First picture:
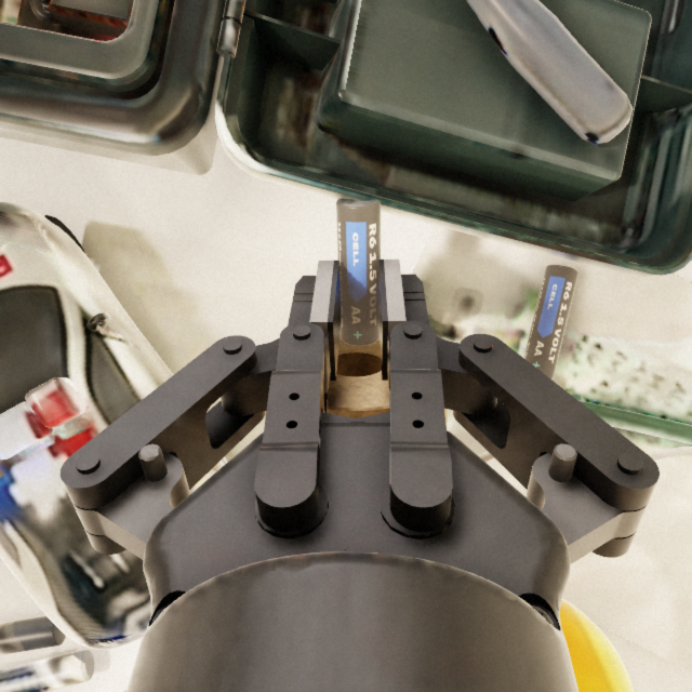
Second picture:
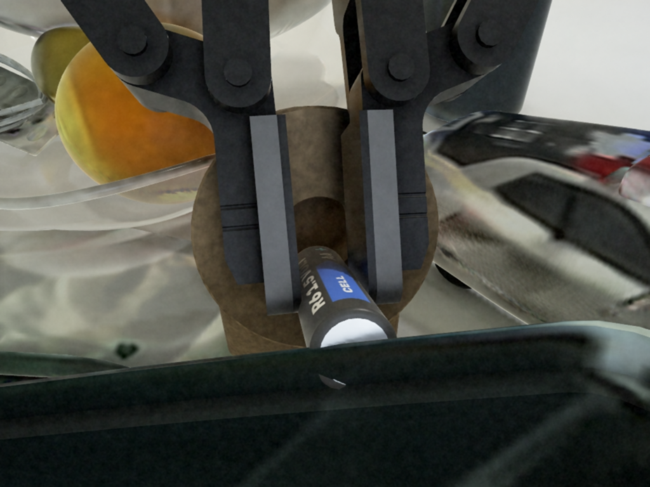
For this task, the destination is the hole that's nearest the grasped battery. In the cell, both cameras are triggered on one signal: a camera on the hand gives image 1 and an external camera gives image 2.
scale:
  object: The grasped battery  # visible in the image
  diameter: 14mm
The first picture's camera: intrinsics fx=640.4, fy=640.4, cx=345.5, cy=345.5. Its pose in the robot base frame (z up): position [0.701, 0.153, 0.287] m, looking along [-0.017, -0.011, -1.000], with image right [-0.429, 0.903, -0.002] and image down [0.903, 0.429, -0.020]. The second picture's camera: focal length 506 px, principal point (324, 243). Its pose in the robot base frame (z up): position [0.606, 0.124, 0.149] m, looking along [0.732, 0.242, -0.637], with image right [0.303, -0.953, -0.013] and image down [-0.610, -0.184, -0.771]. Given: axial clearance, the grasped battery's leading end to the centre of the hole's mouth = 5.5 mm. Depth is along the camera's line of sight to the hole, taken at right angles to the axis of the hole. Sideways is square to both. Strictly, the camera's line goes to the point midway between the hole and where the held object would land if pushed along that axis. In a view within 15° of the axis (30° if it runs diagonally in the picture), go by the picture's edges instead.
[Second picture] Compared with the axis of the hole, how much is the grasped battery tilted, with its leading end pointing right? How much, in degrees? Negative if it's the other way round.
-2
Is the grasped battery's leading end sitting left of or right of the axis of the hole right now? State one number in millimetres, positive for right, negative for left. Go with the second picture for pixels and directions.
-4.1
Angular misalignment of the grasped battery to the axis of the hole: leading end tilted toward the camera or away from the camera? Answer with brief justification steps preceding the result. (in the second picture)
Leading end at (316, 272)
30 mm back along its center line: (335, 311)
If it were straight, that would be at (334, 321)
The difference has a component of 8.6 px toward the camera
At about 4.79 px/mm, that's 8.6 / 4.79 = 1.8 mm
Its rear end leans asin(1.8 / 30) = 3° that way, so its leading end points away from the camera
Answer: Away
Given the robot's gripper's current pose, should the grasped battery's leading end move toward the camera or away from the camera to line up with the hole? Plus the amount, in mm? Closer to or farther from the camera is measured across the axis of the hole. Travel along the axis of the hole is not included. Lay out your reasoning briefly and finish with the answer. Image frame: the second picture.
The second picture: leading end at (316, 272), hole at (318, 235)
The first picture: leading end at (360, 340), hole at (355, 364)
Let g be the gap along the axis, d the offset away from the second picture's camera, and s the offset to the right in the second picture
s ≈ -4.1 mm
In the second picture it looks 8.1 mm out along the axis: 0.27 g + 0.96 d + 0.06 s = 8.1
In the first picture it looks 8.3 mm out along the axis: 0.91 g + 0.4 d - 0.13 s = 8.3
Solving: g = 5.4 mm, d = 7.2 mm
Answer: Toward, 7.2 mm
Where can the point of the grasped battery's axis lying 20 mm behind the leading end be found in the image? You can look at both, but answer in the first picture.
(359, 286)
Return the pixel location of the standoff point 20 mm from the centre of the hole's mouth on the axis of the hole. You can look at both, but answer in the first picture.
(355, 308)
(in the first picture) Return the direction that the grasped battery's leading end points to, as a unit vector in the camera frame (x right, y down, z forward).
[0.02, 0.89, 0.45]
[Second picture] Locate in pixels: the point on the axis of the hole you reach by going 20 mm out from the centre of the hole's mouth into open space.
(329, 257)
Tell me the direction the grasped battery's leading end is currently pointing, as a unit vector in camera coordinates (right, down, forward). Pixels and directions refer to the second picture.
[-0.14, -0.19, 0.97]
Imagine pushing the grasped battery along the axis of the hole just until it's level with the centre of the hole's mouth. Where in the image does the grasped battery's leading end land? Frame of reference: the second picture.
(314, 265)
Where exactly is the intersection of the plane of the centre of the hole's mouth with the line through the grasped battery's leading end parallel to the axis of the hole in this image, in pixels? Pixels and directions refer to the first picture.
(360, 354)
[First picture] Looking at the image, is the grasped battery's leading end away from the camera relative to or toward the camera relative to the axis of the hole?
Away
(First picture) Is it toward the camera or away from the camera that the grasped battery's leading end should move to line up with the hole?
Toward
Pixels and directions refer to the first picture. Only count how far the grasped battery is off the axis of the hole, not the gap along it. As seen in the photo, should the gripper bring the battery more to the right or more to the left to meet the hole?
It should bring it more to the left.
